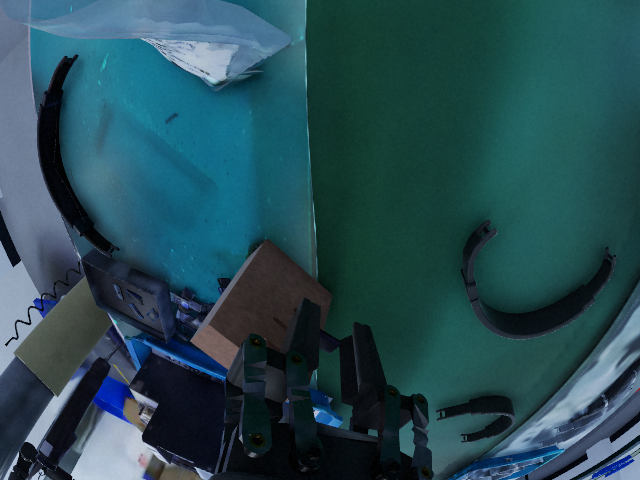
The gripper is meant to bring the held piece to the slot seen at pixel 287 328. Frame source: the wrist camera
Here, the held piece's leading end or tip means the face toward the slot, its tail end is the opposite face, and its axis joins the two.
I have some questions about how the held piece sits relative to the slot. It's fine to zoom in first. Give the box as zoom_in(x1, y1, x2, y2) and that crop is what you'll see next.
zoom_in(230, 260, 370, 400)
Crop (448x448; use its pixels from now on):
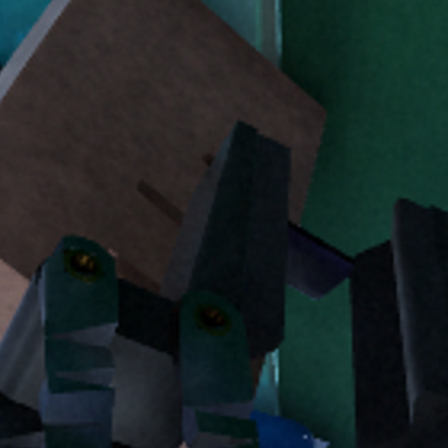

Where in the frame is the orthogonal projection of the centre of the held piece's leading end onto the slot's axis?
(236, 187)

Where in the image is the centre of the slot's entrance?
(183, 220)

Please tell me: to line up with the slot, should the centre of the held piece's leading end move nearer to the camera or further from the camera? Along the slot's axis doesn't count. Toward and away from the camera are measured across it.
Further

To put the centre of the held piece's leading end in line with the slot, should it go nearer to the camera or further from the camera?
Further

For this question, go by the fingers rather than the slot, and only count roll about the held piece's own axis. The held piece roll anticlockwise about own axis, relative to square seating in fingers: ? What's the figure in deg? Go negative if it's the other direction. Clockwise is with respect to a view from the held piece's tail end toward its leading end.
-3

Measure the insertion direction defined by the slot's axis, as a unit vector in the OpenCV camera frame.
[-0.67, 0.57, 0.47]

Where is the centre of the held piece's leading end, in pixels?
(267, 271)

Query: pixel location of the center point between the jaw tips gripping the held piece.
(321, 212)

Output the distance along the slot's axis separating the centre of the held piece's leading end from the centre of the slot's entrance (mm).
19.7 mm

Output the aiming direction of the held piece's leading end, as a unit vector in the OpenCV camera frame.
[-0.59, 0.68, 0.43]

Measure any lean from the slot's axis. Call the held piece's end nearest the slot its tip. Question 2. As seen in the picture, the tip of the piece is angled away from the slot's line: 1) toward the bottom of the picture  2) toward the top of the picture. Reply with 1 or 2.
1

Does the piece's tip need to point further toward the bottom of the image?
No

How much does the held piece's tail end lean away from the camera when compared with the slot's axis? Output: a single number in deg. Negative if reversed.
0

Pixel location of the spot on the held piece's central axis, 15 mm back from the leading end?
(307, 237)

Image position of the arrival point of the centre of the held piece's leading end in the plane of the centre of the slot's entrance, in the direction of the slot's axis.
(211, 300)

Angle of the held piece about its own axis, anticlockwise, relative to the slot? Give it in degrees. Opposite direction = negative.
1
